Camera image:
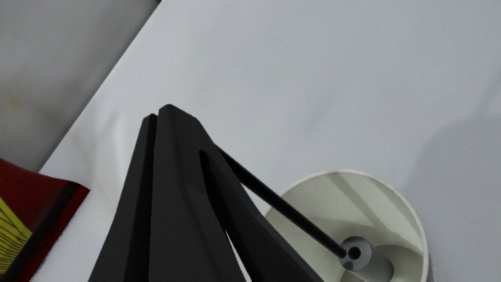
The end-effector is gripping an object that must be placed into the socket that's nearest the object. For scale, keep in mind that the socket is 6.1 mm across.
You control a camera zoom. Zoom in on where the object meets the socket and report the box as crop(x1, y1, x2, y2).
crop(290, 182, 390, 282)
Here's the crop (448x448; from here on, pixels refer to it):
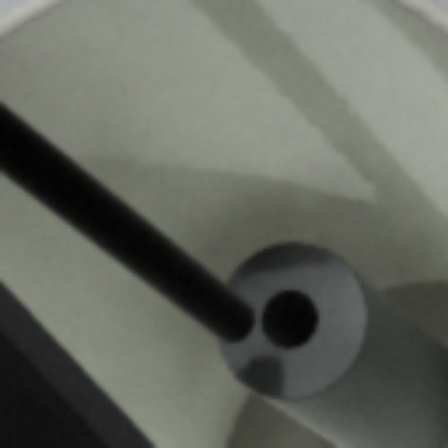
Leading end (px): (232, 319)
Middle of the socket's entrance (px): (289, 319)
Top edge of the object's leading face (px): (230, 296)
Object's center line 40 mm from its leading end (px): (46, 173)
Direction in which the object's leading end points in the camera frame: [0.53, 0.48, 0.70]

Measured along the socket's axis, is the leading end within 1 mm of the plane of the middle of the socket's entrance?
No
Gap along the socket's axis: 10.9 mm
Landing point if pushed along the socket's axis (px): (270, 346)

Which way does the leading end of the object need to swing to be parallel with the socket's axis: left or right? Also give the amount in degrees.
Left, 2°

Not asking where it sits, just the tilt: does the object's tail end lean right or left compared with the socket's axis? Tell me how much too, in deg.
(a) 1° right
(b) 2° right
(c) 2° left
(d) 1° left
c

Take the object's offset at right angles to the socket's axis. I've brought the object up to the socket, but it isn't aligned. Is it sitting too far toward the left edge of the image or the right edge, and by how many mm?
The left edge, 2.3 mm

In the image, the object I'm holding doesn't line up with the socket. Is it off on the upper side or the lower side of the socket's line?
lower

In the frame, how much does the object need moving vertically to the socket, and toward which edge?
2.5 mm, toward the top edge

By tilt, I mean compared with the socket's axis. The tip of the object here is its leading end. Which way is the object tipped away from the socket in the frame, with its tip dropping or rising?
dropping
